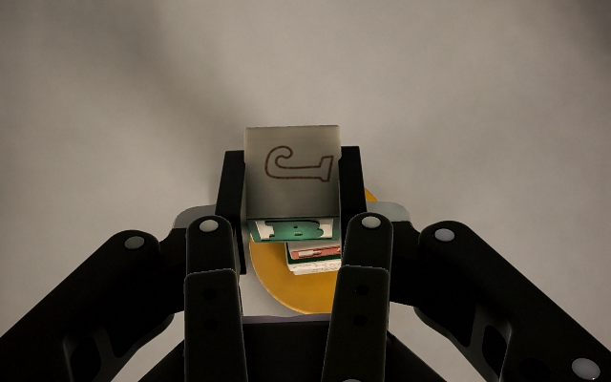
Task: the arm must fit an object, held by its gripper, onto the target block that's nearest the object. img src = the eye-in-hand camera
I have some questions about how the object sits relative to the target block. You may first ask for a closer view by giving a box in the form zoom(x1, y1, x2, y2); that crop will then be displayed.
zoom(150, 90, 440, 380)
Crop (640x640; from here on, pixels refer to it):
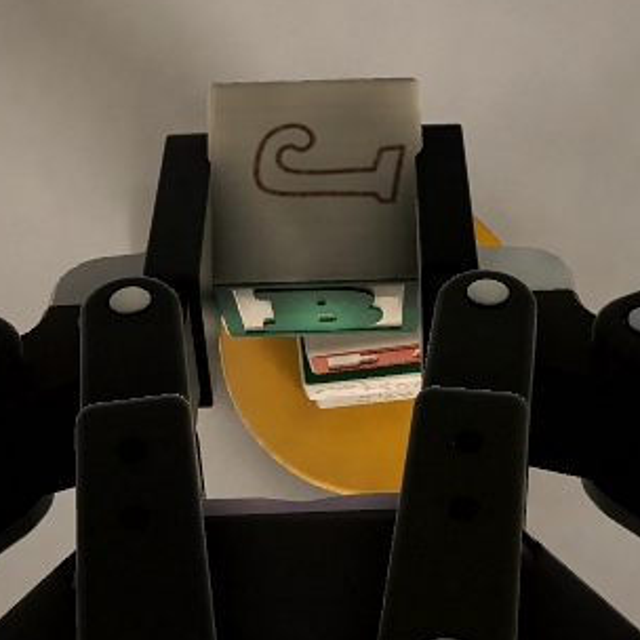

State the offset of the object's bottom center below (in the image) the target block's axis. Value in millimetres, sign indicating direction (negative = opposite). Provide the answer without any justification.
-0.3

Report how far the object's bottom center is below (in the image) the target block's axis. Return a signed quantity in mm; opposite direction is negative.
-0.3

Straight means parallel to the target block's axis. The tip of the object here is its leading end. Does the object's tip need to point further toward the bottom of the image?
No

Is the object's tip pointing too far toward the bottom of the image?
Yes

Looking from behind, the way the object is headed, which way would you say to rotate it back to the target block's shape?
Counterclockwise.

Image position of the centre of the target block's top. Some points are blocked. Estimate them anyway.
(386, 255)

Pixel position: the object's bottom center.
(322, 244)

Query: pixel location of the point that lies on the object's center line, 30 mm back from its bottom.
(315, 176)

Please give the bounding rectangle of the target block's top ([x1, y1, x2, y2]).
[283, 154, 491, 359]

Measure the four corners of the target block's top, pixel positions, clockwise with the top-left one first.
(283, 176), (464, 154), (491, 335), (305, 359)

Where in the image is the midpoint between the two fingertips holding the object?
(317, 182)

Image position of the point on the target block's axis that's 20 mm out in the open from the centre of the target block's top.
(389, 231)

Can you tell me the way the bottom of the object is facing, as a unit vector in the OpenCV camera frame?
[0.02, 0.33, 0.94]

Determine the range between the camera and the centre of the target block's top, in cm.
23.4 cm

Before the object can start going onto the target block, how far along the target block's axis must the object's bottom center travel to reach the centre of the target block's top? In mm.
Hard to tell when looking along the axis: about 0 to 13 mm. A side view would help.

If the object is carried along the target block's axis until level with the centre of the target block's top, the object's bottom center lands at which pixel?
(323, 253)

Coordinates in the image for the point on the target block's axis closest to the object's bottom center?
(387, 246)
